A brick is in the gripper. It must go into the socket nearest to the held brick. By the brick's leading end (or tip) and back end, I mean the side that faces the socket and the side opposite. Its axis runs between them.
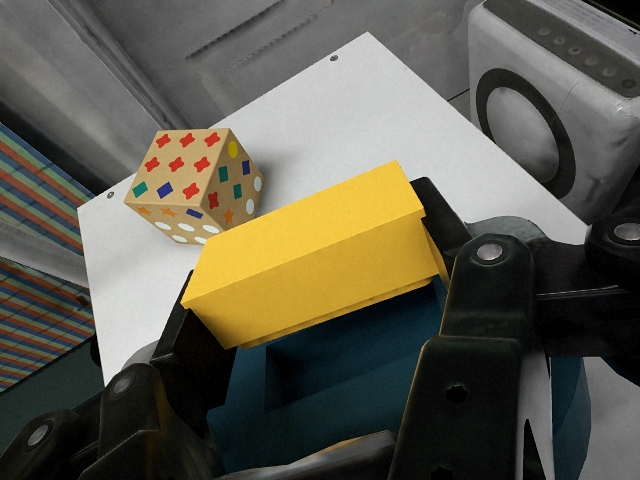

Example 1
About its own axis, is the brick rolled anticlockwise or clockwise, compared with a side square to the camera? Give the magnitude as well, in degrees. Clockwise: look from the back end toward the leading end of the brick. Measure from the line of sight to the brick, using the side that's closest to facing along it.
15° clockwise
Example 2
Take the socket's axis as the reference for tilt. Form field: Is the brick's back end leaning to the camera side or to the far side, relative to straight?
The back end leans 7° to the camera side.
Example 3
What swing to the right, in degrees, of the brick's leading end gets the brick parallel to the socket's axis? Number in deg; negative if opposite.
-4
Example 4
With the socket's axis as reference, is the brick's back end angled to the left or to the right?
left
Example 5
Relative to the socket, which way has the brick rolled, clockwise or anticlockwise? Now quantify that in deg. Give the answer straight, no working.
8° clockwise
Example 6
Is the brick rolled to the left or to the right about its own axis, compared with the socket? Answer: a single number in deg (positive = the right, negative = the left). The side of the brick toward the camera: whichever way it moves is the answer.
-8
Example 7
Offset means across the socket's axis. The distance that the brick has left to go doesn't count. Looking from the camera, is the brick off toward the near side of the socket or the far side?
Near side
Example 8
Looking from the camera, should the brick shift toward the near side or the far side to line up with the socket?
Far side
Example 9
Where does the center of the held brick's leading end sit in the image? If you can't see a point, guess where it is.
x=330, y=289
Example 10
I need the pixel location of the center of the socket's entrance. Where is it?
x=356, y=338
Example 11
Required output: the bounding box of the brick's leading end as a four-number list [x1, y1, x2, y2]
[238, 231, 437, 352]
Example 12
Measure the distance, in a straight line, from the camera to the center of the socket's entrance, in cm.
13.3 cm
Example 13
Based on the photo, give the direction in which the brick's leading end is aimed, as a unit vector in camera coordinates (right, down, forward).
[0.41, 0.78, 0.48]
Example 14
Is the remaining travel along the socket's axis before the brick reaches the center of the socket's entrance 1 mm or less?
no
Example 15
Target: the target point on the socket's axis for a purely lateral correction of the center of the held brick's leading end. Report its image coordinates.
x=332, y=284
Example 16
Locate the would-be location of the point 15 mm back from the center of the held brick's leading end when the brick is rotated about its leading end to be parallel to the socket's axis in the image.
x=311, y=247
